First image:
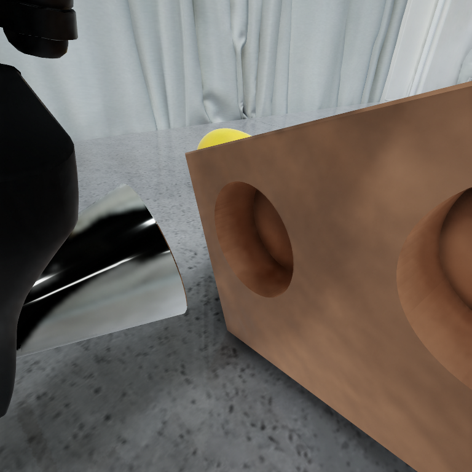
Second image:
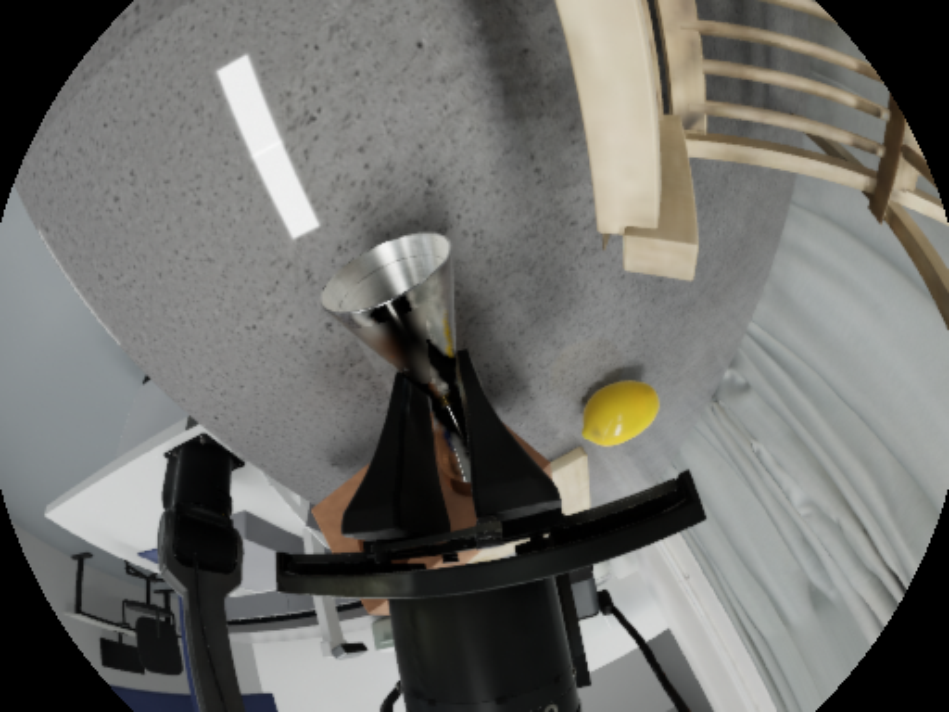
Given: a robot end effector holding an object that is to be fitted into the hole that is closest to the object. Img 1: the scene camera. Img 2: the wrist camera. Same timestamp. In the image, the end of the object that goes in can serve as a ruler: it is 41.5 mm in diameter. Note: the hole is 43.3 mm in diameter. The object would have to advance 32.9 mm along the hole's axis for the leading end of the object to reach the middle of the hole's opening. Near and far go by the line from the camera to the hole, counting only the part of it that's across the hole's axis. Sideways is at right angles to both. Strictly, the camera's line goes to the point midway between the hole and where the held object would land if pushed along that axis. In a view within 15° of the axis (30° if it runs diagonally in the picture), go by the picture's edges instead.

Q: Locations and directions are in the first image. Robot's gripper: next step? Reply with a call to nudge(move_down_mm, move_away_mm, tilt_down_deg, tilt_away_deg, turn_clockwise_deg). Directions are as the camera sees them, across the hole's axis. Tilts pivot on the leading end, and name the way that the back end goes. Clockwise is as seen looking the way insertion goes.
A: nudge(8.8, 0.1, -4, -3, 0)
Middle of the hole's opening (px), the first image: (248, 241)
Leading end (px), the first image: (151, 250)
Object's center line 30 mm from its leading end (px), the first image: (37, 302)
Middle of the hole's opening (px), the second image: (474, 464)
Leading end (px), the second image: (474, 448)
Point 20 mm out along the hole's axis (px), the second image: (466, 451)
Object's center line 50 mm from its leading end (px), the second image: (444, 391)
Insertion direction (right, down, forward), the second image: [0.22, 0.65, 0.73]
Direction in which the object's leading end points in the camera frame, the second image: [0.26, 0.70, 0.67]
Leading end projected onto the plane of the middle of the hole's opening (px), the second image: (485, 470)
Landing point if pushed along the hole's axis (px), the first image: (239, 218)

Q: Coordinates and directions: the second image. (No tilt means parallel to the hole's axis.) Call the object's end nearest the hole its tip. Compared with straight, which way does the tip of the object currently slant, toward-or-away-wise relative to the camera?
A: Toward the camera

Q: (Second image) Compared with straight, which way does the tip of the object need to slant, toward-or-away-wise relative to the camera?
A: Away from the camera
